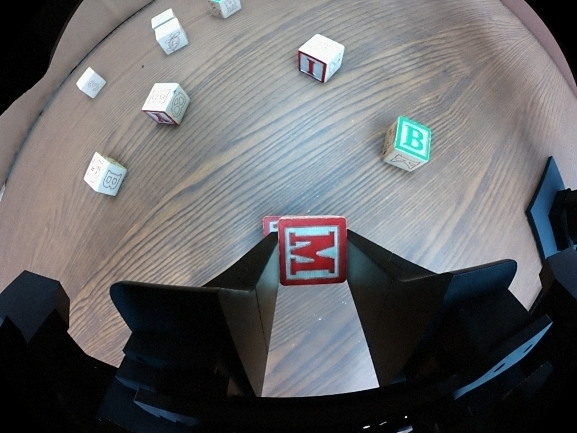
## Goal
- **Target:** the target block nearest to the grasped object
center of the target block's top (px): x=287, y=239
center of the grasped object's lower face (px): x=307, y=242
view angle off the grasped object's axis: 9 degrees
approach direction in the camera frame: [0.04, 0.08, 1.00]
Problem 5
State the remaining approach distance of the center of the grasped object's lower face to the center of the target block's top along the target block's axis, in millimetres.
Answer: Can't tell exactly when looking along the axis: probably 12 to 27 mm. A side view would settle it.
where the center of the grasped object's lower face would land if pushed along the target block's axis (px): x=306, y=241
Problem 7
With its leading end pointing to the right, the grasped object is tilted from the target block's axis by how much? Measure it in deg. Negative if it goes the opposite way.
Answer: -2
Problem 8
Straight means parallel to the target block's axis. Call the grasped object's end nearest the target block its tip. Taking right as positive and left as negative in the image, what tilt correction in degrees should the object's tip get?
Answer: 2°
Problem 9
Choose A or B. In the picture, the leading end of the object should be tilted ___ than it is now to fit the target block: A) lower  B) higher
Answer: A
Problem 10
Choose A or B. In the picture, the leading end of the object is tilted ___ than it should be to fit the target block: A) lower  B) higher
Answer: B
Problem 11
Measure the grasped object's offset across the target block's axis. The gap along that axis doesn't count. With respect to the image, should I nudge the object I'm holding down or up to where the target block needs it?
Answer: up
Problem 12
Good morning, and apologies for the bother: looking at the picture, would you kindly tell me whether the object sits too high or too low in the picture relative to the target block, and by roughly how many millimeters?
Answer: Too low, by 2 mm
